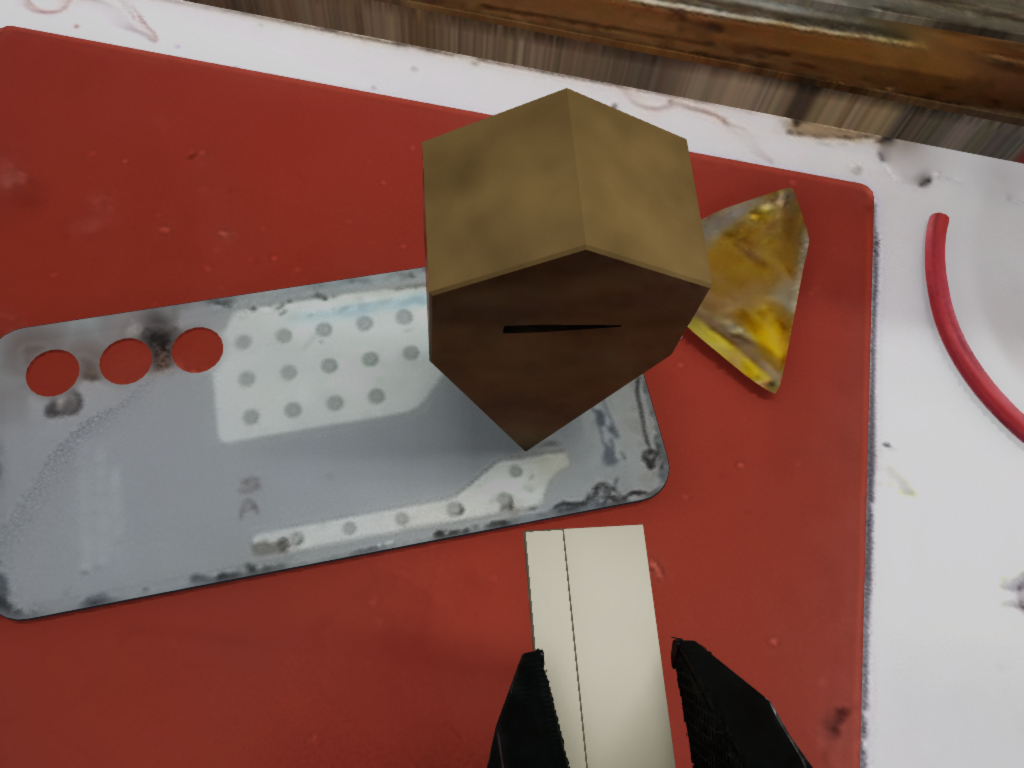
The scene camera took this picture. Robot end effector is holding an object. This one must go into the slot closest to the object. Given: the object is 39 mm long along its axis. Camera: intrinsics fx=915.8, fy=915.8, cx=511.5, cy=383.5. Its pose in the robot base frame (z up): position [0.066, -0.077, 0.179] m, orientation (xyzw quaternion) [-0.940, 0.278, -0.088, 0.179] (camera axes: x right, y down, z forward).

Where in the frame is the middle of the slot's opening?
(562, 327)
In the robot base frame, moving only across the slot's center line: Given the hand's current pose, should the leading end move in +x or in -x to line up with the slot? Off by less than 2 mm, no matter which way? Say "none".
none
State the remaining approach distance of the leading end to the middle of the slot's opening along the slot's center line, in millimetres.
37 mm
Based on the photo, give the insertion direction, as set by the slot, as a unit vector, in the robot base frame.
[0.49, 0.87, 0.00]
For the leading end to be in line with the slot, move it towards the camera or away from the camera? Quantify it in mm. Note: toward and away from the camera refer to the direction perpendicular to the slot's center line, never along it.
Away, 2 mm
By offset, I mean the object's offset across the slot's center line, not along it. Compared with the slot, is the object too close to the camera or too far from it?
Too close
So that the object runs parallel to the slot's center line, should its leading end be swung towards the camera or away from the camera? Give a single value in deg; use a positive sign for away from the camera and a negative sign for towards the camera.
0
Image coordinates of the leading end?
(583, 527)
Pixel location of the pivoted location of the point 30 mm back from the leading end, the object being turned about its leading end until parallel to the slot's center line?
(604, 726)
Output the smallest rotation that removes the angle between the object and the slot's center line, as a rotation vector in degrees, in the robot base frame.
[0, 0, 0]
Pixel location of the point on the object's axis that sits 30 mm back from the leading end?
(605, 726)
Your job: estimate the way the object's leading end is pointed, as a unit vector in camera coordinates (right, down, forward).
[-0.08, -0.92, 0.39]
